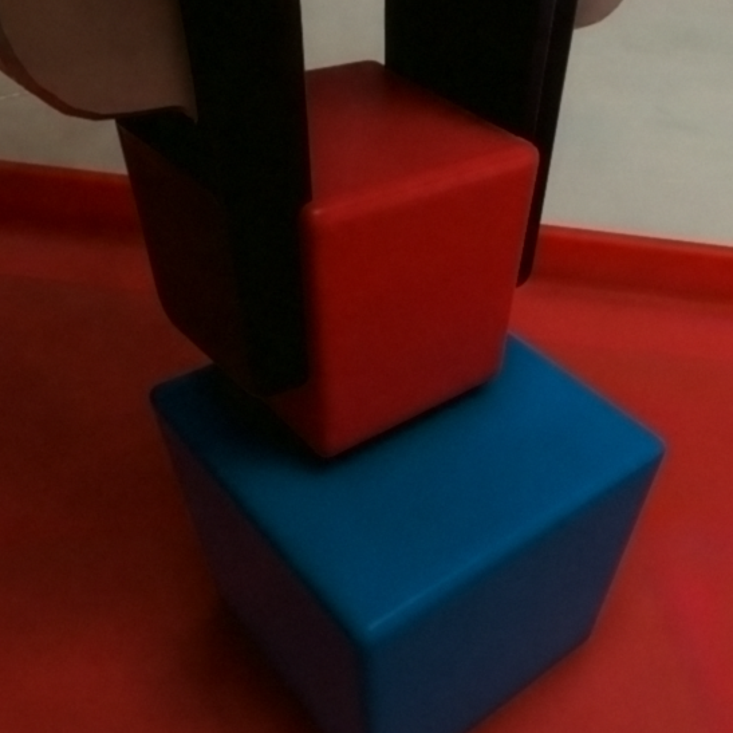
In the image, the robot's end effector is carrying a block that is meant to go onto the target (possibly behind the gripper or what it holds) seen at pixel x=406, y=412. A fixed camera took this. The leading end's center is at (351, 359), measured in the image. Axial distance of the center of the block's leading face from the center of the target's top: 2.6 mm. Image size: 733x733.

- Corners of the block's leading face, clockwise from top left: (196, 341), (371, 278), (503, 377), (323, 467)
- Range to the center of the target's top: 9.3 cm
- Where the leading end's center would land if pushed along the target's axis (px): (352, 375)
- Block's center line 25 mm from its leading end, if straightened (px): (339, 162)

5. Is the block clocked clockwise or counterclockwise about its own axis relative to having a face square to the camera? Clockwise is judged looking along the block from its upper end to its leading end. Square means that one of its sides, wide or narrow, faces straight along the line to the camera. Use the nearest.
Counterclockwise

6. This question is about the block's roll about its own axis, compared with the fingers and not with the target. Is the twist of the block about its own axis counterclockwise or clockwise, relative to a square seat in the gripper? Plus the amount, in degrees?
Clockwise, 1 degree

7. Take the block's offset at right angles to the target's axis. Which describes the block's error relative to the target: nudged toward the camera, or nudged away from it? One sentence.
It's nudged away from the camera.

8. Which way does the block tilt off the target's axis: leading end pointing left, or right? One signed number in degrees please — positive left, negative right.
2

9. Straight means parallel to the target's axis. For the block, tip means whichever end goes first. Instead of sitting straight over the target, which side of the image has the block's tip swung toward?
Left
